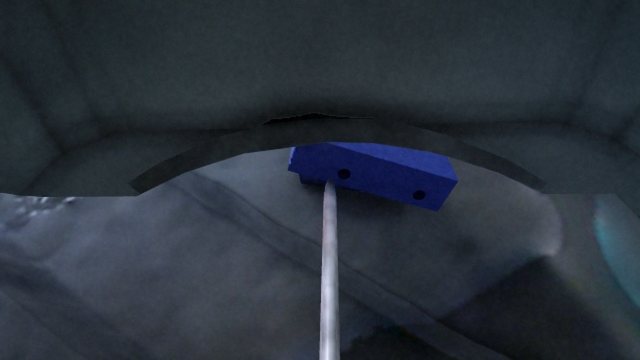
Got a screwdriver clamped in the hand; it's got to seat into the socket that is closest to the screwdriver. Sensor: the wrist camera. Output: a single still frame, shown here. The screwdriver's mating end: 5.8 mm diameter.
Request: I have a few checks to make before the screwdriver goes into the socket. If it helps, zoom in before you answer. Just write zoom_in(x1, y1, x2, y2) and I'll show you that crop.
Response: zoom_in(280, 120, 380, 220)
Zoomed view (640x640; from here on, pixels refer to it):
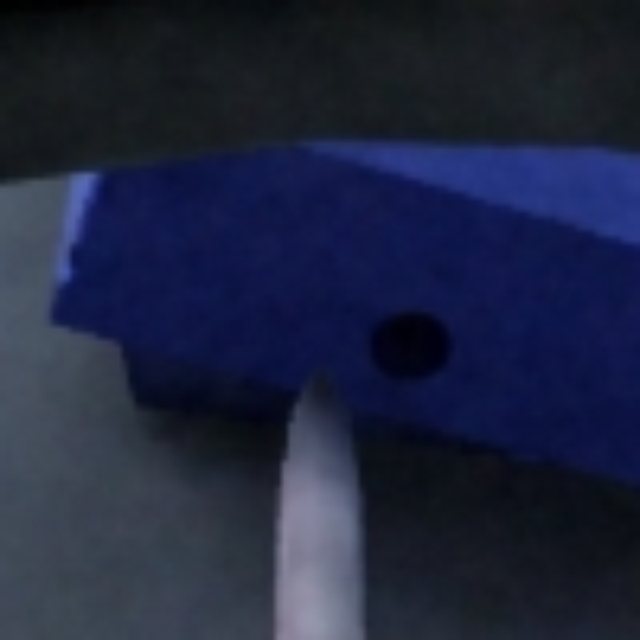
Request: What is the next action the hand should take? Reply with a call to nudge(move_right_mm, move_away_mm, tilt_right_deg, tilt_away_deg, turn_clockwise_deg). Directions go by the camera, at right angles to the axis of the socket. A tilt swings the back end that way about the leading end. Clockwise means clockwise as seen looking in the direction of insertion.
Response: nudge(7.1, 2.6, -1, 4, 0)
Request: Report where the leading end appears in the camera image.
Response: (320, 376)
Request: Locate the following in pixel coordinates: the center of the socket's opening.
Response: (410, 346)
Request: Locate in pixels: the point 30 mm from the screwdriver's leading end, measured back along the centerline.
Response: (322, 616)
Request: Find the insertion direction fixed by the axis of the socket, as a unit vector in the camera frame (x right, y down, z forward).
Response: [0.03, -0.59, 0.81]
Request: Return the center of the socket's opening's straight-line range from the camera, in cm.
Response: 18.9 cm
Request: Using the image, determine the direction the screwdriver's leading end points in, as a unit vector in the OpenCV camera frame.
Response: [0.02, -0.54, 0.84]
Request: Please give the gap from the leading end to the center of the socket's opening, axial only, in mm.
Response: 7.5 mm
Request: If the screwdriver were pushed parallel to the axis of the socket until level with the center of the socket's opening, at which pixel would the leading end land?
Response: (320, 321)
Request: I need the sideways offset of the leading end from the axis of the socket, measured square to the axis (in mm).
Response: 7.6 mm
